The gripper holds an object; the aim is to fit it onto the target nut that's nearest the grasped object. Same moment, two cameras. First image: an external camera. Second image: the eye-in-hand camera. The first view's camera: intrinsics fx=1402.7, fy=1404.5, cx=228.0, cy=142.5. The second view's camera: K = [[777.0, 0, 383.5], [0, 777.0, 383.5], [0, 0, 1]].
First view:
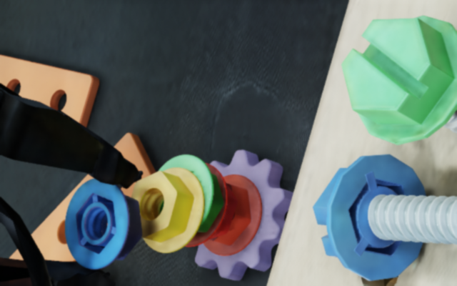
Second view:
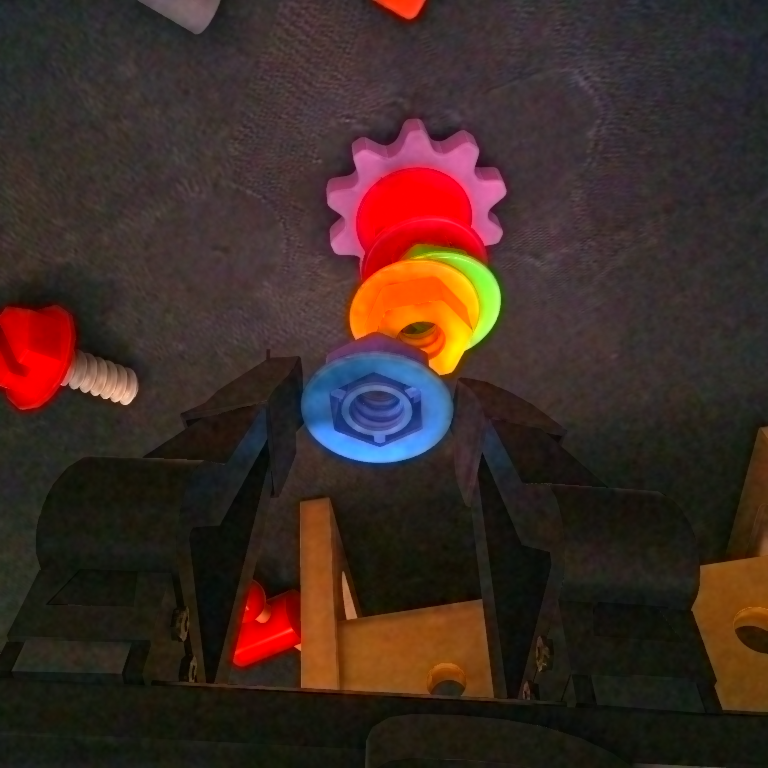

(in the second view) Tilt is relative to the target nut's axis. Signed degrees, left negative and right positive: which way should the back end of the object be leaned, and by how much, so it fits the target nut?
+7°

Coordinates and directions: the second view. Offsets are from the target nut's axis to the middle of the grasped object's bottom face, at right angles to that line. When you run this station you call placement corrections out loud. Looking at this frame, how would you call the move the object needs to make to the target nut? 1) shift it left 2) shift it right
2

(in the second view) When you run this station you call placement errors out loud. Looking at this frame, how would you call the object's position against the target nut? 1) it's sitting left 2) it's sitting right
1

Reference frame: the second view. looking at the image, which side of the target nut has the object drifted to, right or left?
left

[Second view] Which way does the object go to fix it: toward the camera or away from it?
Away from the camera, 1.8 mm.

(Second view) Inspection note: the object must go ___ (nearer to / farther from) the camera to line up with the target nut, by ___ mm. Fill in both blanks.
Farther from, 1.8 mm

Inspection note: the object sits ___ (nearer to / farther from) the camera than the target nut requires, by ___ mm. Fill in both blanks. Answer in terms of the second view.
Nearer to, 1.8 mm
